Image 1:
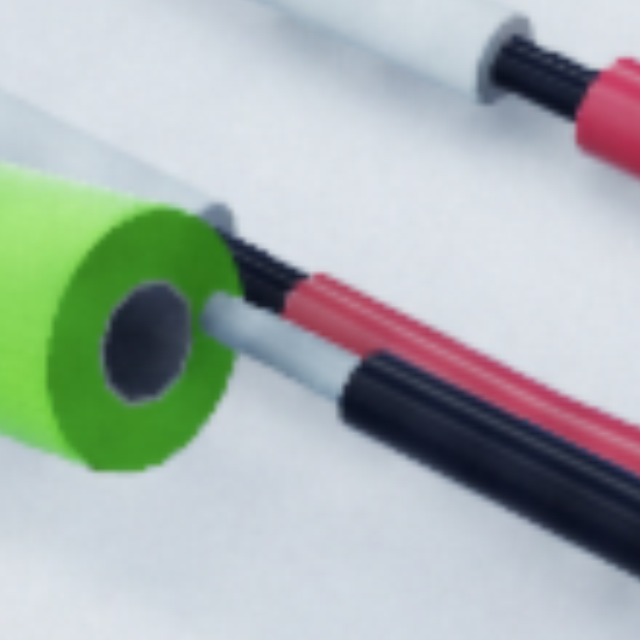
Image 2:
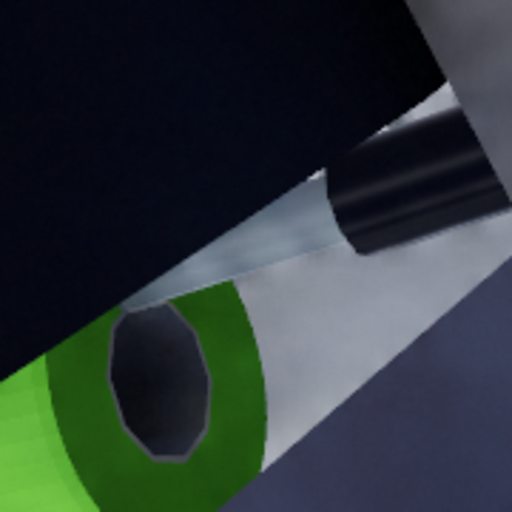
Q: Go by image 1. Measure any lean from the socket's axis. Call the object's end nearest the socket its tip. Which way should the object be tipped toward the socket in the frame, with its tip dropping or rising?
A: dropping

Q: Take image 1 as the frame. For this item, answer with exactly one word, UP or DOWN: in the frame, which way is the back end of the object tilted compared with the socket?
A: DOWN

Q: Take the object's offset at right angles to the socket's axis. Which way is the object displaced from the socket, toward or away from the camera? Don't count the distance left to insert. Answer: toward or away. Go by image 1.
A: away

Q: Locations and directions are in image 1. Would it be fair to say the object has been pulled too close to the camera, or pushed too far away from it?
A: pushed

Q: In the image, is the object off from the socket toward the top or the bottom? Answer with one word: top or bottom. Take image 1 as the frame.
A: top

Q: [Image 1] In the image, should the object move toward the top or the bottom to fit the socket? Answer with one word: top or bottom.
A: bottom

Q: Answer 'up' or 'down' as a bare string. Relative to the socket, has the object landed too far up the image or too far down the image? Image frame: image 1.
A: up

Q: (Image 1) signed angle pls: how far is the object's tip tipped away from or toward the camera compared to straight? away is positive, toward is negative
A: -6.0°

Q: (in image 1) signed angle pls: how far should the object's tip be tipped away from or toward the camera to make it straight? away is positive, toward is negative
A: +6.0°

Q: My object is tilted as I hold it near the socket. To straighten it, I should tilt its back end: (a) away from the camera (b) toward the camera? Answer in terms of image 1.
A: b
